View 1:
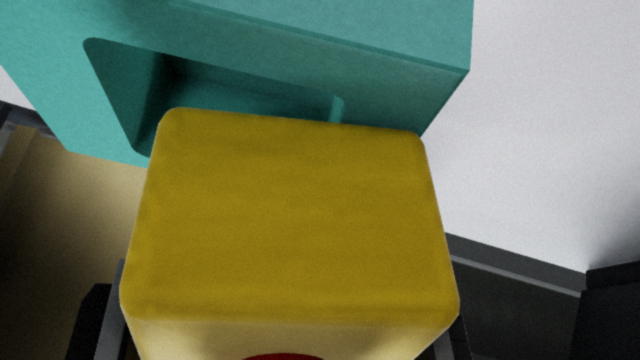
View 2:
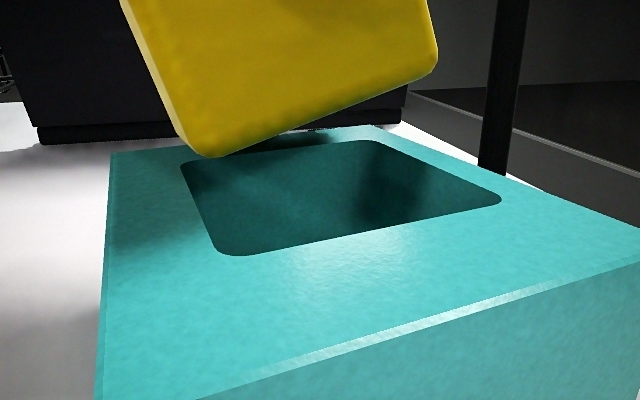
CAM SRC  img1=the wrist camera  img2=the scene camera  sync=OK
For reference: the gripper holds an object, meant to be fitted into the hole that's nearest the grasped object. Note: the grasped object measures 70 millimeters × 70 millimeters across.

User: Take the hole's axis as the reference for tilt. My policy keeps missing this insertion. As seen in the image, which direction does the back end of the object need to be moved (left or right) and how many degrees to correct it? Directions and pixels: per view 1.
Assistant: Left, 8 degrees
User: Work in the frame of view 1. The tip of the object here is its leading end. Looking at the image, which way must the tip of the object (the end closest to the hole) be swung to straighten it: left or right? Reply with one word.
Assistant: right
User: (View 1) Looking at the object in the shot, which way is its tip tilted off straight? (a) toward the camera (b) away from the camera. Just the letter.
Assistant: b
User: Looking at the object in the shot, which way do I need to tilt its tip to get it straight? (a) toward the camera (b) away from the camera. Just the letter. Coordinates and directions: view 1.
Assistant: a
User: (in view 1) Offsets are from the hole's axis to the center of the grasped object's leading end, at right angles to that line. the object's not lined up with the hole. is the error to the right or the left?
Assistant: to the right
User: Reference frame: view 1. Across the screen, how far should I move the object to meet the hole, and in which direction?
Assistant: 23.7 mm to the left
